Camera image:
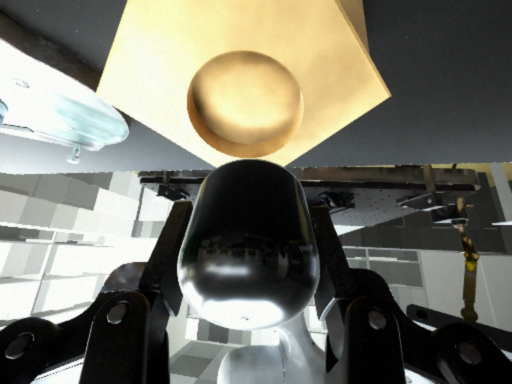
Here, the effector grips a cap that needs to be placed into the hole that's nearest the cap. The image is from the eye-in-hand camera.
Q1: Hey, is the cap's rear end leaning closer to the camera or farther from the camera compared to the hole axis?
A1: closer
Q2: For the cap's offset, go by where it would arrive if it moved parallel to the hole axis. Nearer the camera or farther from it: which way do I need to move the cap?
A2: Nearer the camera.
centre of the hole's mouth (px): (245, 116)
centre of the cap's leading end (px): (251, 204)
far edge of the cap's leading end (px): (249, 237)
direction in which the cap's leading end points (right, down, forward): [0.01, -0.64, 0.77]
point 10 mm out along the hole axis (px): (244, 128)
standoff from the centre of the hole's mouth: 31 mm
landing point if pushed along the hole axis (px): (253, 161)
